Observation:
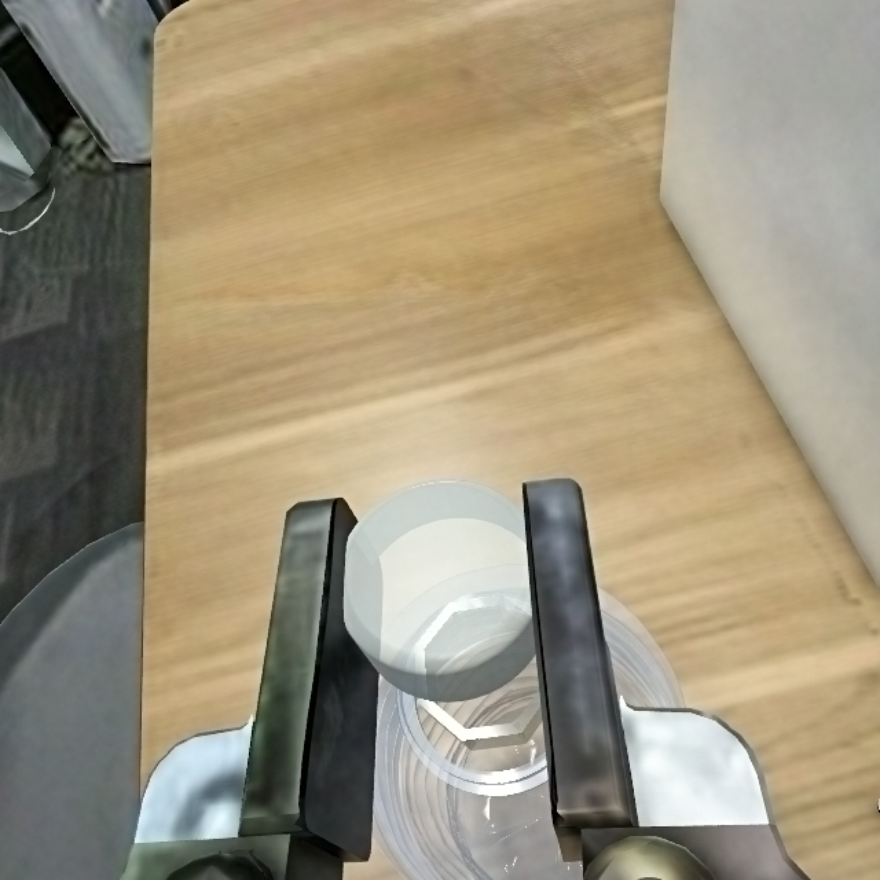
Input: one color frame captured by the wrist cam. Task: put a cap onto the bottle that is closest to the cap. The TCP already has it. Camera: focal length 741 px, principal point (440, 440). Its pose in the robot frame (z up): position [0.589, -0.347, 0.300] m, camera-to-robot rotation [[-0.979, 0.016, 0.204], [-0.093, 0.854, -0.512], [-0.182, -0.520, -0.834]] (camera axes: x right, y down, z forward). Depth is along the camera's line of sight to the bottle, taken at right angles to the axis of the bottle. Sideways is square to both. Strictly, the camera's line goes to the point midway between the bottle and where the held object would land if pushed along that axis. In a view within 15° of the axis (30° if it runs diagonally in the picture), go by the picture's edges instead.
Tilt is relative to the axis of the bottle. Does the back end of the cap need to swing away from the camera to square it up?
No

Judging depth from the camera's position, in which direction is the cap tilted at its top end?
Away from the camera's position

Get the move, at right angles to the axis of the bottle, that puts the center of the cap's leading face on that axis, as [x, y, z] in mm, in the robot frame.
[-2.9, 5.0, 0.0]

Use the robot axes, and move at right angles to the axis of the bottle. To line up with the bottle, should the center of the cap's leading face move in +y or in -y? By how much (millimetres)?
5.0 mm +y

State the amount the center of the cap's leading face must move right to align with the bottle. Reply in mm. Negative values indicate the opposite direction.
0.0

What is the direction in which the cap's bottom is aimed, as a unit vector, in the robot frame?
[-0.01, 0.08, -1.00]

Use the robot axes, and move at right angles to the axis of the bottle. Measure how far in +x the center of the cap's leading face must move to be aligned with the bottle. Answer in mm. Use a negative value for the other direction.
-2.9

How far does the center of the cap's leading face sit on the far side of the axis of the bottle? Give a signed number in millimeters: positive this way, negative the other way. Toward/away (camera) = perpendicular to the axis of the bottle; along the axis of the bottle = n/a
5.8

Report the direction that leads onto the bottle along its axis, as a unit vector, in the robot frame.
[0.00, 0.00, -1.00]

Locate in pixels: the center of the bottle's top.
(483, 664)

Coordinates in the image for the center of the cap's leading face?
(452, 603)

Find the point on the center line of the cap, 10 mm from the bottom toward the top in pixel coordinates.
(438, 568)

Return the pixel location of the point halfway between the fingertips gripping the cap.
(443, 521)

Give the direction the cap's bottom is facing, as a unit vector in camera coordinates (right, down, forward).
[0.18, 0.59, 0.79]

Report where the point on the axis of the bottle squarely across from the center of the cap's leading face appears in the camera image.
(471, 642)

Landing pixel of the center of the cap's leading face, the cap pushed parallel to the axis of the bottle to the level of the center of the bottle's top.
(464, 628)

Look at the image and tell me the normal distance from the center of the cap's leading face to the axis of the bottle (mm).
5.8
